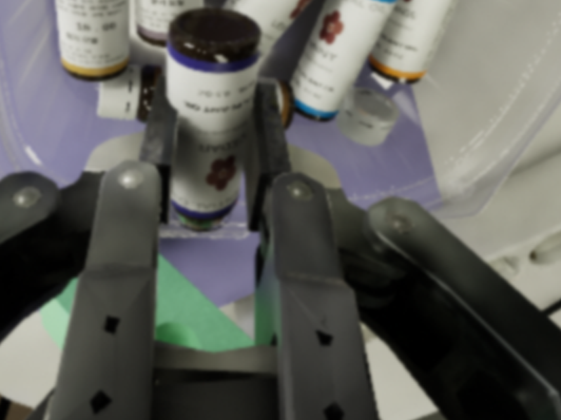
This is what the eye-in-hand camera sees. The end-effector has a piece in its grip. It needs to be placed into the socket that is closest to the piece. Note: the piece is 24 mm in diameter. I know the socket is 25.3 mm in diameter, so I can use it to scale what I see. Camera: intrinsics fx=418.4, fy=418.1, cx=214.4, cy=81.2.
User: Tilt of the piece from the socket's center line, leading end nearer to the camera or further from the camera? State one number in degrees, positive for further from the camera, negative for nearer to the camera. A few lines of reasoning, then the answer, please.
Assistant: Leading end at (201, 210)
50 mm back along its center line: (210, 91)
If it were straight, that would be at (222, 91)
The difference has a component of 1.8 px nearer to the camera
At about 2.05 px/mm, that's 1.8 / 2.05 = 0.9 mm
Its rear end leans asin(0.9 / 50) = 1° that way, so its leading end points further from the camera
Answer: +1

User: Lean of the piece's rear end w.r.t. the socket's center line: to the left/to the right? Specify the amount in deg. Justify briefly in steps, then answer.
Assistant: Leading end at (201, 210)
50 mm back along its center line: (210, 91)
If it were straight, that would be at (222, 91)
The difference has a component of 11.8 px to the left
At about 3.62 px/mm, that's 11.8 / 3.62 = 3.3 mm
Its rear end leans asin(3.3 / 50) = 4° that way, so its leading end points to the right
Answer: 4° left

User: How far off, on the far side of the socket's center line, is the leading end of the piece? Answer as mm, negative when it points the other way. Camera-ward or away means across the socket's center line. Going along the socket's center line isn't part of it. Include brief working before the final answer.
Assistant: Leading end at (201, 210), socket at (171, 353)
Gap along the axis ≈ 75.3 mm
Pushed straight in, it lands at (181, 322)
Its miss has a component of 32.4 px further from the camera
Scale that way ≈ 2.49 px/mm
Offset = 32.4 / 2.49 = 13.0 mm
Answer: +13.0
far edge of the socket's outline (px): (176, 322)
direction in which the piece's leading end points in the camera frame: [-0.07, 0.83, 0.56]
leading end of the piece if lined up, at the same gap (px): (190, 241)
